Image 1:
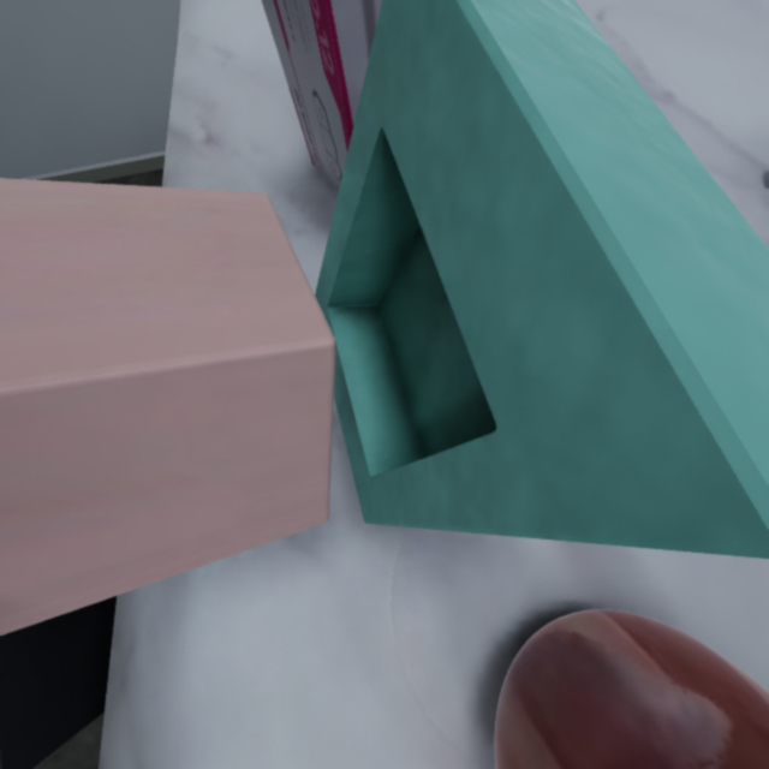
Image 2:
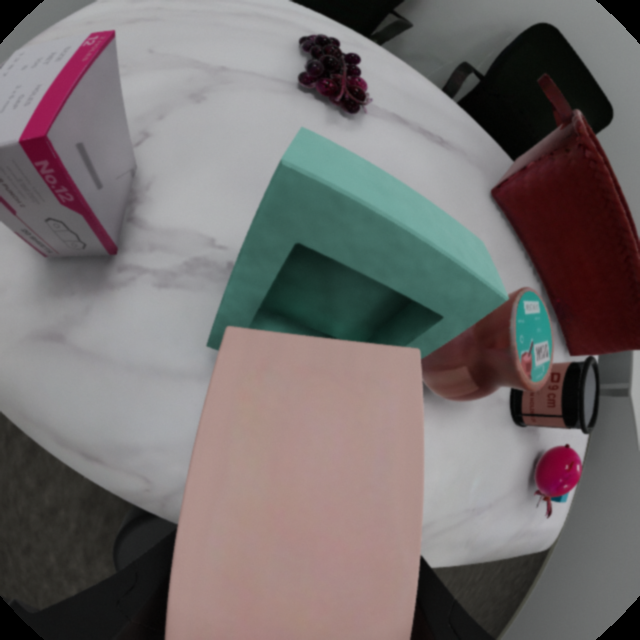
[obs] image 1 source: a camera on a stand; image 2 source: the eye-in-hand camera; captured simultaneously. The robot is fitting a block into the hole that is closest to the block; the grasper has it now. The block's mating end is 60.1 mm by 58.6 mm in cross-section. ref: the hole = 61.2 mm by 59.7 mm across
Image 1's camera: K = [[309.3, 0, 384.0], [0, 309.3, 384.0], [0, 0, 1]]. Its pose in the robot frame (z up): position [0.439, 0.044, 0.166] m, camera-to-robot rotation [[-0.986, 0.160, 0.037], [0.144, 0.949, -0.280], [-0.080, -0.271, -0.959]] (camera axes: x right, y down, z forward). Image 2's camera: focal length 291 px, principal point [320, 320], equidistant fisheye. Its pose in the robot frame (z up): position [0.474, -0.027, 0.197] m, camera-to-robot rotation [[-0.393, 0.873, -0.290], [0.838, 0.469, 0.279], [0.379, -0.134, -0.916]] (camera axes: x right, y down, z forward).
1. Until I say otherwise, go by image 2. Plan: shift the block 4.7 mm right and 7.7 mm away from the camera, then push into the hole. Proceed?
No. That move goes the wrong way. Swing the block's rear end 3 degrees toward the camera, pivoting on its leading end. Twist it 24 degrees clockwise, as seen from its rear end. Move the block 4.7 mm right and 7.7 mm toward the camera. Then push it straight in.
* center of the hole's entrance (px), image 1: [374, 341]
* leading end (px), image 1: [299, 361]
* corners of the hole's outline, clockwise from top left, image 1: [381, 124], [501, 432], [370, 478], [326, 306]
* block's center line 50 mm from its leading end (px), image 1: [33, 400]
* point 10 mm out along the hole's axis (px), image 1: [335, 344]
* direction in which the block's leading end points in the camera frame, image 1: [0.91, -0.18, 0.37]
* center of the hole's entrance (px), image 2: [336, 329]
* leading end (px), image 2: [319, 376]
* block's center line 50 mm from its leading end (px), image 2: [303, 511]
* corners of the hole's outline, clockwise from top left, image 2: [296, 242], [446, 317], [358, 378], [241, 338]
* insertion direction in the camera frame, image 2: [0.09, -0.78, 0.62]
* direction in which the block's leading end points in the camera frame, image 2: [0.10, -0.81, 0.57]
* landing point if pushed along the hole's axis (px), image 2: [323, 339]
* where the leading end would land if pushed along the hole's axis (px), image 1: [363, 354]

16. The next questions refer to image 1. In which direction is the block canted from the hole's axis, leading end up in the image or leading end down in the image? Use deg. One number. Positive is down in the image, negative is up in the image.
-2

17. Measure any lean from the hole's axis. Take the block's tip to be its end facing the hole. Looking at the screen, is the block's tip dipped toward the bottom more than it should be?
No
